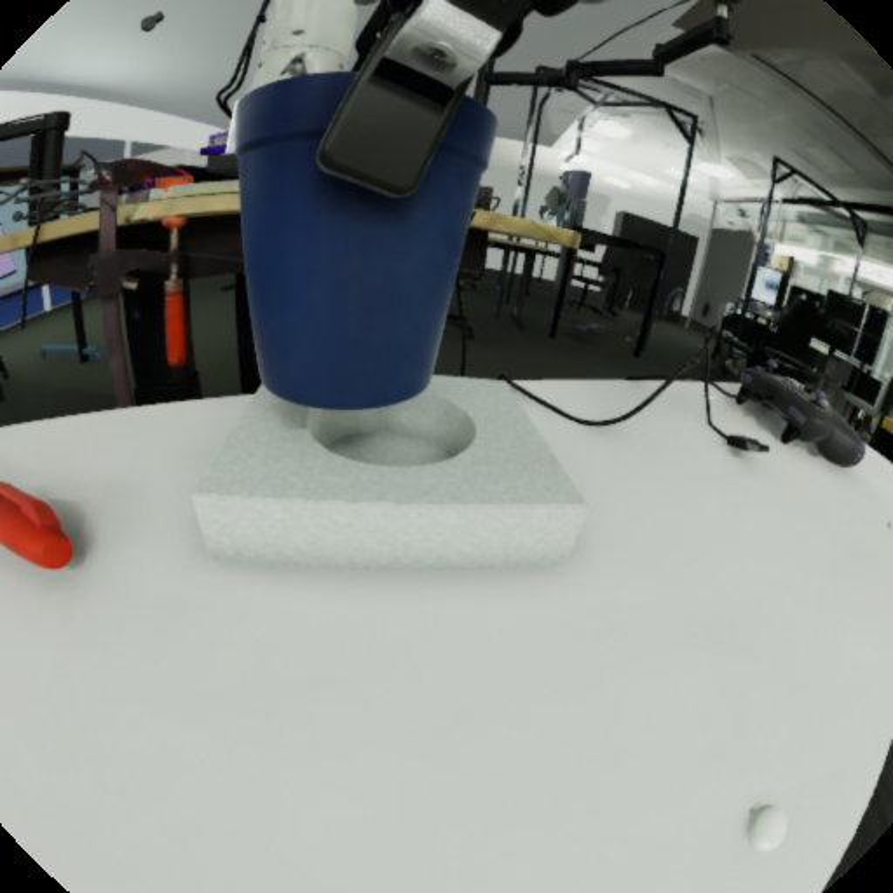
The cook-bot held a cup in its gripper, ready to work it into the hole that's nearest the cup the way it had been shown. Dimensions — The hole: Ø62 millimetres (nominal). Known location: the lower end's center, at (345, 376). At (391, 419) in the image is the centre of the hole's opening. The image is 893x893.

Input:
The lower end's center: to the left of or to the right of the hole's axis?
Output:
Left

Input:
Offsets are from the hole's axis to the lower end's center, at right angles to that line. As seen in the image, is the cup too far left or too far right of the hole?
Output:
Too far left

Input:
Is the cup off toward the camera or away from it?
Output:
toward

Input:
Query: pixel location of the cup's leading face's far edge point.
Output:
(351, 351)

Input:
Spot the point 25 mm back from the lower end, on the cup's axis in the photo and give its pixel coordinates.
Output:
(348, 302)

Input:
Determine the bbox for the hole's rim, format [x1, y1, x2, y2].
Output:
[306, 386, 475, 466]

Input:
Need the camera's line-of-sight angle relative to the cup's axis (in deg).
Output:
69°

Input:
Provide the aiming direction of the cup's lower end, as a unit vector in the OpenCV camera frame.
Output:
[-0.12, 0.86, 0.50]

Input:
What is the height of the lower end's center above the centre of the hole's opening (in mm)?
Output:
18 mm

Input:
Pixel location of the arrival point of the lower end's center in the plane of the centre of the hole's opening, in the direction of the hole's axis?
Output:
(344, 423)

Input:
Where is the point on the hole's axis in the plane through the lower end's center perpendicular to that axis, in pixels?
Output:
(395, 373)
